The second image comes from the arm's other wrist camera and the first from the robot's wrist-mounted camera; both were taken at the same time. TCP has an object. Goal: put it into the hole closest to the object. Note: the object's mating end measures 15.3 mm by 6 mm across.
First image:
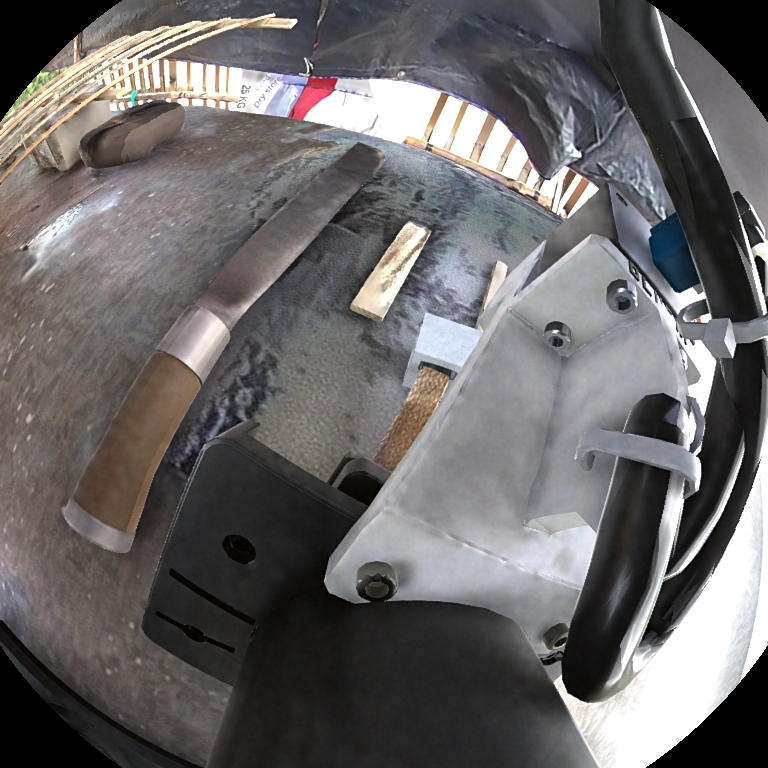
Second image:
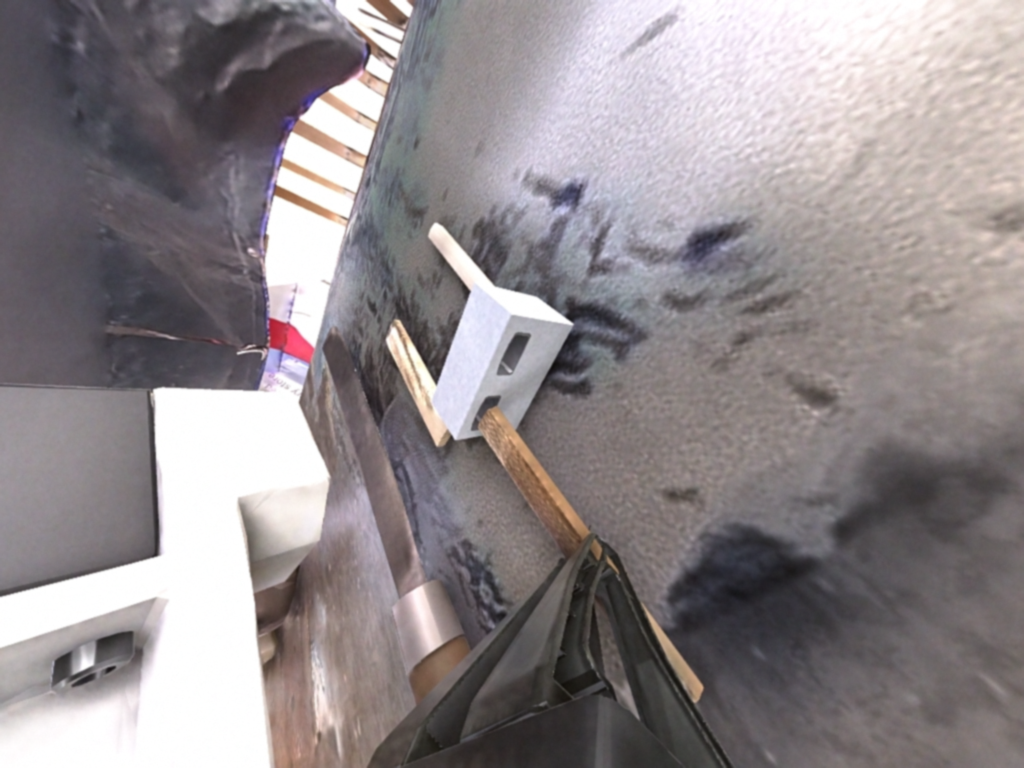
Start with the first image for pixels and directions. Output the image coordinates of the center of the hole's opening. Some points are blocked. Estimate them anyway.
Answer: (437,370)
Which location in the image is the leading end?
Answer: (436,373)
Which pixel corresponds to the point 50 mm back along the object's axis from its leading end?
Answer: (392,458)
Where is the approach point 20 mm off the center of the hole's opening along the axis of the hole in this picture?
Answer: (429,403)
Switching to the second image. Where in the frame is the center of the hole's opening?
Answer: (485,413)
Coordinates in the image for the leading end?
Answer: (486,417)
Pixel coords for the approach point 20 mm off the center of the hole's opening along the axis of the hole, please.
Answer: (509,445)
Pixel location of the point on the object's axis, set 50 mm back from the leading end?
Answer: (556,515)
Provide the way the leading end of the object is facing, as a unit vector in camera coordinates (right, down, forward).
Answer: [-0.57, -0.73, 0.37]
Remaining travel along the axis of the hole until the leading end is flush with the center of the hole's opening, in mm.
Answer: 2.0 mm
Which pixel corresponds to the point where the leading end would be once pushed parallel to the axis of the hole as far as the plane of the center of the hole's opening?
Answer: (484,414)
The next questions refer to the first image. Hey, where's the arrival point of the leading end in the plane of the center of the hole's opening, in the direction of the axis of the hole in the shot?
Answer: (437,370)
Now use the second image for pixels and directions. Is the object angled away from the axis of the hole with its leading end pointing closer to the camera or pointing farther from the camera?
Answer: closer
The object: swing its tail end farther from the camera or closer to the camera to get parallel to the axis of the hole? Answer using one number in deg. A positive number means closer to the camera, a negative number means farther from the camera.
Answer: +14
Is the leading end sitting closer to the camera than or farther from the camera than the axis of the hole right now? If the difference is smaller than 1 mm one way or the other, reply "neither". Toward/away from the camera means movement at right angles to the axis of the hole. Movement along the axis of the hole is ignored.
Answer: neither
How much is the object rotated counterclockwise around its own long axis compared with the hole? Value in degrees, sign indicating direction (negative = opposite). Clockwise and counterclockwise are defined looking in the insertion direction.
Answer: +10
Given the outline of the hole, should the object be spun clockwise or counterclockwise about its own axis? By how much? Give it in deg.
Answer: clockwise, 10°
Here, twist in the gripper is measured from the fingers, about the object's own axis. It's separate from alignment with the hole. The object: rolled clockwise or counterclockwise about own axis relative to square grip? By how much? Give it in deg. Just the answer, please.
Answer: counterclockwise, 22°
